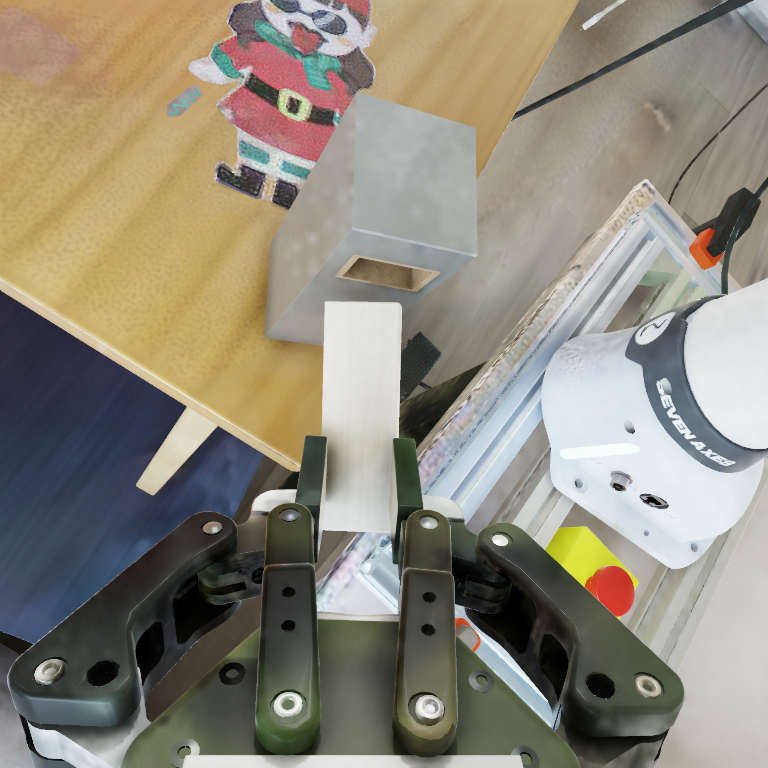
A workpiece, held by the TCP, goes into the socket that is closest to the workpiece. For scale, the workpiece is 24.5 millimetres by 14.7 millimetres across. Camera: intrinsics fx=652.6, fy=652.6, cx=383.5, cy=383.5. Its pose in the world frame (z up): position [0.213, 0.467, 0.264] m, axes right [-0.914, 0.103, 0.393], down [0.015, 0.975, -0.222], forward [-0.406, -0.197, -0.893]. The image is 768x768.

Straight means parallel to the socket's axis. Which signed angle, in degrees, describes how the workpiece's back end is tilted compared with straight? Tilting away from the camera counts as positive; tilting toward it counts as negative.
+16°
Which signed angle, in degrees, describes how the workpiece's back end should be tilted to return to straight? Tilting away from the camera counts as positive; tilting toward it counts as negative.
-16°
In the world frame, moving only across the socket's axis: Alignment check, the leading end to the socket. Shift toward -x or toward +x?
-x
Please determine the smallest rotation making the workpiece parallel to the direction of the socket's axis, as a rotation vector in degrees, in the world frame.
[15, -2, -6]
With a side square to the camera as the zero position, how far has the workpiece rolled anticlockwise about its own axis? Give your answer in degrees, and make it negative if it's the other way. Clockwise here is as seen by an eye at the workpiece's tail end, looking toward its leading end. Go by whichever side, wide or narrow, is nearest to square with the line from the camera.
6
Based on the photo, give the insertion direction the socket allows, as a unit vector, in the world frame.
[-0.14, -0.99, 0.00]
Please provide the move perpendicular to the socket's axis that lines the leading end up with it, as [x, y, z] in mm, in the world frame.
[-3.8, 0.5, 9.8]
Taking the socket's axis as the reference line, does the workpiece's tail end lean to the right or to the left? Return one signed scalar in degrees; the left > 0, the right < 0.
0
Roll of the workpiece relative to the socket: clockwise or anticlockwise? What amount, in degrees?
Anticlockwise, 27°
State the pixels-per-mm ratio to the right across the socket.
3.1
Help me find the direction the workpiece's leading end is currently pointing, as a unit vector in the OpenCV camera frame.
[0.03, -1.00, -0.03]
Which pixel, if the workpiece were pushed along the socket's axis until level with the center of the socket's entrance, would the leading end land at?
(365,283)
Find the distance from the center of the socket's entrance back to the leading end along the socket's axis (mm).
7.4 mm
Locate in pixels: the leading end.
(364,303)
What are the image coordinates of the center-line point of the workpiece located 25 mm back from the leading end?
(362,378)
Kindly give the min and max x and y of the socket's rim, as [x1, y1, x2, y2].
[342, 257, 433, 289]
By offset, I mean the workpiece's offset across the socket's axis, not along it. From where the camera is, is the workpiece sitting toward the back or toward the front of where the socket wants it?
back
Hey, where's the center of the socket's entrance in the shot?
(387,274)
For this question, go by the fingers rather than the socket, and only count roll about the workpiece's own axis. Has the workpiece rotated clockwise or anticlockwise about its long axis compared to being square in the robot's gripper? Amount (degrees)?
Anticlockwise, 8°
